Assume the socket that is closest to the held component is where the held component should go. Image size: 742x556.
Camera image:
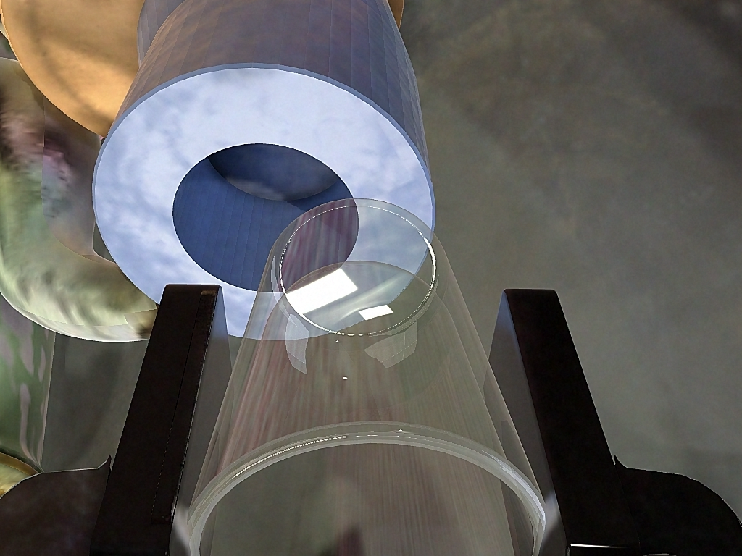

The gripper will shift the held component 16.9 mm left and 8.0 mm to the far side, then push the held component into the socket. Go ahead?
Not yet. Swing the held component's rear end 8.0 deg to the far side, pivoting on its leading end. Then make that move, and slide it straight in.
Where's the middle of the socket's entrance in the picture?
(266, 223)
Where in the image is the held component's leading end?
(357, 274)
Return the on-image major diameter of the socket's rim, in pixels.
187
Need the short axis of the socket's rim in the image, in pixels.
147
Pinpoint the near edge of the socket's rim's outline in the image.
(268, 143)
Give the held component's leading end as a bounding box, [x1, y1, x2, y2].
[267, 194, 446, 344]
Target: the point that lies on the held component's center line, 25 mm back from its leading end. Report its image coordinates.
(360, 370)
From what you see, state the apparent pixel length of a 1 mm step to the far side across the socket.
4.1
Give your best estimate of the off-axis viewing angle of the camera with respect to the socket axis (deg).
37.2
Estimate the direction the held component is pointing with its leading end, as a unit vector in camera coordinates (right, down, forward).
[-0.04, -0.54, 0.84]
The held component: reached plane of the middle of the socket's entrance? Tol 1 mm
no
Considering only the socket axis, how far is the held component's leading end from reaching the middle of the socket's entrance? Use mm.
22.8 mm
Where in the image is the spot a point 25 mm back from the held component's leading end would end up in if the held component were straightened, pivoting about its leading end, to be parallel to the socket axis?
(358, 388)
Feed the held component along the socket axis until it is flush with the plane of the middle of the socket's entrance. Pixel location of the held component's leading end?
(356, 196)
